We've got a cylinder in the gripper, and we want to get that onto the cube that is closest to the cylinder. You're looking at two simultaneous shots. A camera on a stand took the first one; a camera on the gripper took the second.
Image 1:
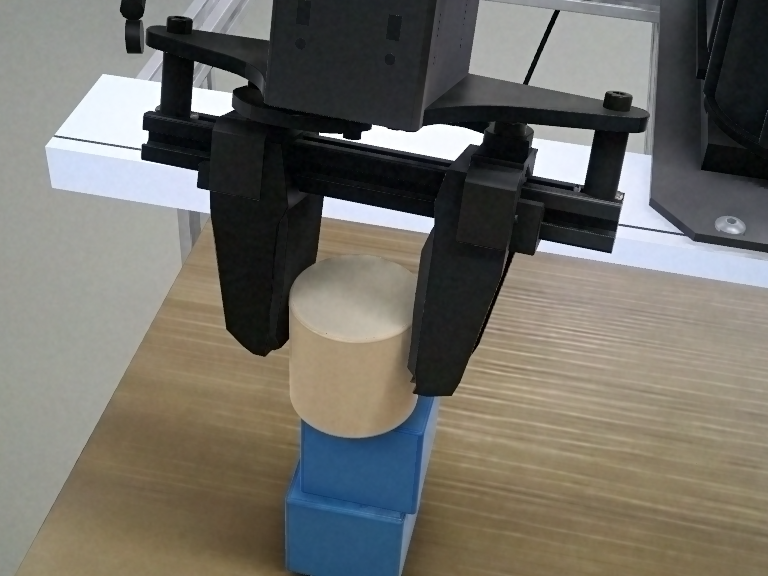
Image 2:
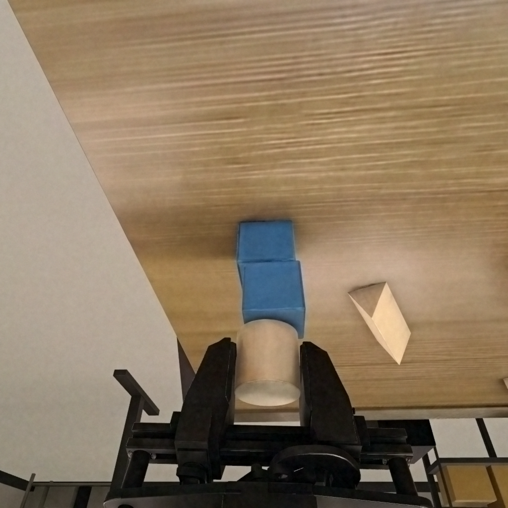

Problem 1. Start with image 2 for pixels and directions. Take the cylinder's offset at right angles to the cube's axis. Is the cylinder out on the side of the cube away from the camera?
Yes
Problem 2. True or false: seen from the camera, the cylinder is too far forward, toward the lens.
False
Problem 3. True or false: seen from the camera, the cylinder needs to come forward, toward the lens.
True
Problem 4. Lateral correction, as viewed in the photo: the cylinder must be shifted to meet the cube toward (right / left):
Right
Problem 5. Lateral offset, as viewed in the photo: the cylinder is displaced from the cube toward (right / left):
Left
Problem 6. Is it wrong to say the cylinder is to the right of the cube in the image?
Yes
